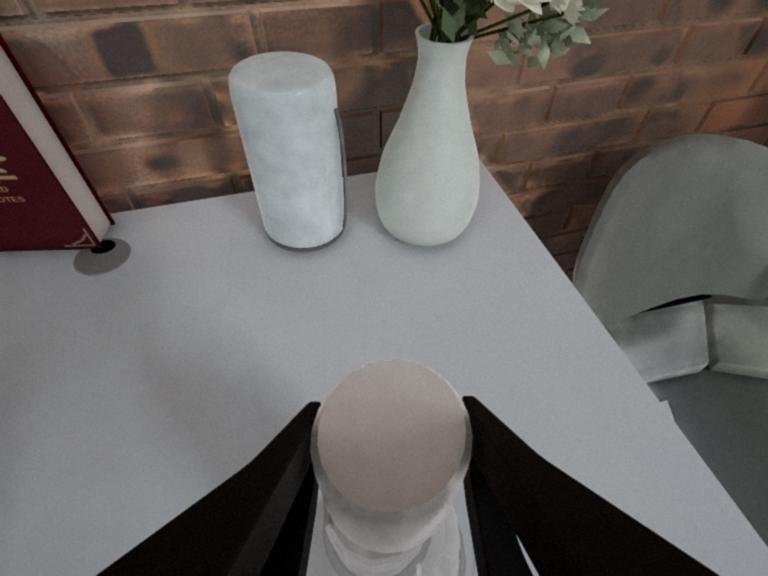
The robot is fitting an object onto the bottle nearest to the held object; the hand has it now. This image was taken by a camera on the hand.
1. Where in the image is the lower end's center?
(390, 471)

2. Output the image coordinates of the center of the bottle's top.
(378, 500)

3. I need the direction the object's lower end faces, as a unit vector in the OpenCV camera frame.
[0.00, 0.65, 0.76]

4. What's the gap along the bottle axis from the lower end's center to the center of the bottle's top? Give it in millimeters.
Can't tell exactly from nearly end-on: roughly 4 to 18 mm. A side view would settle it.

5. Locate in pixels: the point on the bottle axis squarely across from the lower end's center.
(378, 486)

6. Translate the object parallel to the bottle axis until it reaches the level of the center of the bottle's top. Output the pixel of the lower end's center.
(388, 487)

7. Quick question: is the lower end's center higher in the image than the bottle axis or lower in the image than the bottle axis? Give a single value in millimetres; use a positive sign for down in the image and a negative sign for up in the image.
-4
